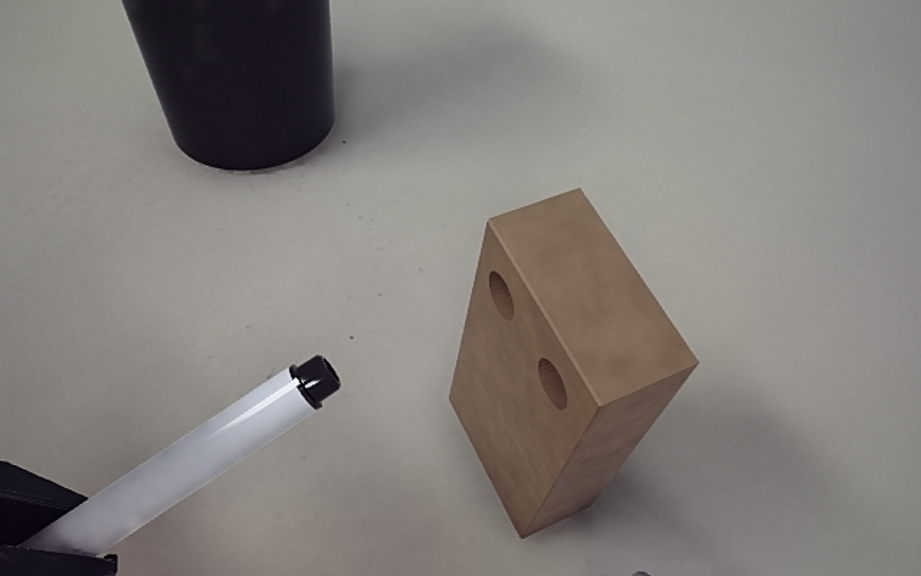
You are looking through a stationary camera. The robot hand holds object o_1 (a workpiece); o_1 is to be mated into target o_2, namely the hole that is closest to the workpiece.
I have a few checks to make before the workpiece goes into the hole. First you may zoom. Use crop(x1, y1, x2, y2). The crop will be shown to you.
crop(150, 76, 650, 576)
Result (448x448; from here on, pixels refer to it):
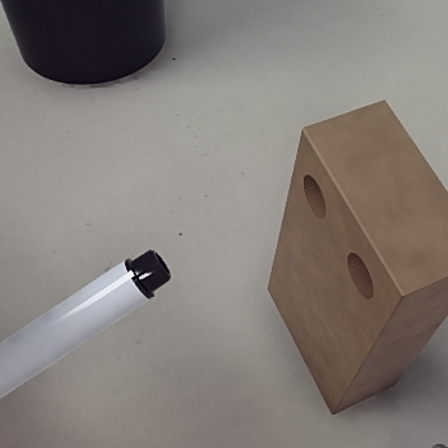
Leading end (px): [162, 263]
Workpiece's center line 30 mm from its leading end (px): [35, 347]
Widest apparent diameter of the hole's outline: 47 px
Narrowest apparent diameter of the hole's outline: 16 px
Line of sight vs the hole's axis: 69°
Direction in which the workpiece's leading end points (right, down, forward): [0.83, -0.55, 0.01]
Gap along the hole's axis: 36.2 mm
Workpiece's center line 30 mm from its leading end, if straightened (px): [10, 321]
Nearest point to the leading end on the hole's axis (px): [157, 256]
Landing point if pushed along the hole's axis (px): [322, 202]
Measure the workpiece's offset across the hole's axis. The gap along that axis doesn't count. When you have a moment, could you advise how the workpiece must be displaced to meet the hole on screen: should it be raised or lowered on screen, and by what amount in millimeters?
Raised, 1.7 mm
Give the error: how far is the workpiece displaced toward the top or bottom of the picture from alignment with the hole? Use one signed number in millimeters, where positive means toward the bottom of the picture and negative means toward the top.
+1.7 mm
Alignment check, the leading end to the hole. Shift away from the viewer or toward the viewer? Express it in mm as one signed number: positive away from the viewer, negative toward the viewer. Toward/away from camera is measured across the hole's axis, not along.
3.5
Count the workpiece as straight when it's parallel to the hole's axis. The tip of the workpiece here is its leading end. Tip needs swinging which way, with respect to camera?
Away from the camera.
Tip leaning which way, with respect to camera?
Toward the camera.
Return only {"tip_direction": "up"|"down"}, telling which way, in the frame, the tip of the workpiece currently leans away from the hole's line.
{"tip_direction": "up"}
